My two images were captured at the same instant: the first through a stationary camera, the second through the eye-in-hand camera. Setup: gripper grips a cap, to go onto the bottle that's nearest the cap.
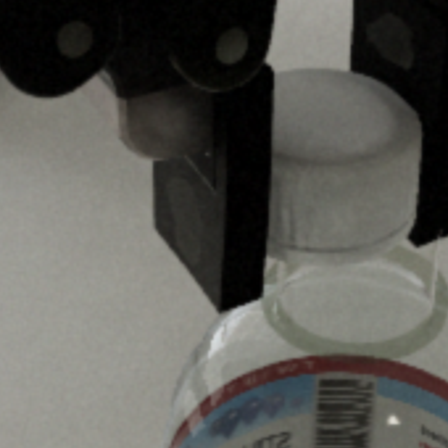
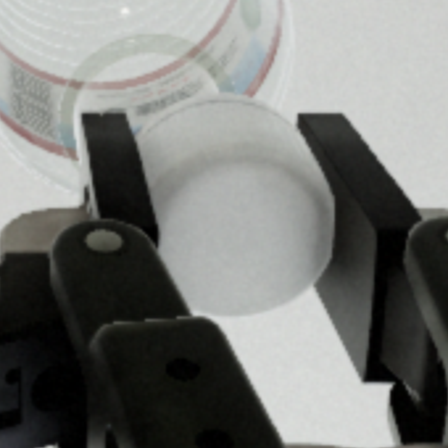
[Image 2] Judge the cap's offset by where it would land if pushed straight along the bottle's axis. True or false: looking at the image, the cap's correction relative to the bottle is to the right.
False
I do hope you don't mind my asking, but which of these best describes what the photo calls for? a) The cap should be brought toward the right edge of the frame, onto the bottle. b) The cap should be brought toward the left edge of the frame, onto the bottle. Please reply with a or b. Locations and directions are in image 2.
b
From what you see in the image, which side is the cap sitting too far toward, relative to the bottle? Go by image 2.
The right
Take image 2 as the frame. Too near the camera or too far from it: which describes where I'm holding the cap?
Too far from it.
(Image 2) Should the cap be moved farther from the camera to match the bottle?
No
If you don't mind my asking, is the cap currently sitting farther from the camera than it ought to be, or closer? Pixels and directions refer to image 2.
farther
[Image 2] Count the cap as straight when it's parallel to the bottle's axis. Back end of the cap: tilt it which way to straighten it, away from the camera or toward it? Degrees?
Away from the camera, 3°
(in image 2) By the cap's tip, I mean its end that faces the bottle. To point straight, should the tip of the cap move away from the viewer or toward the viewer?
toward
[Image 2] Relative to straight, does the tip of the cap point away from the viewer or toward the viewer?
away
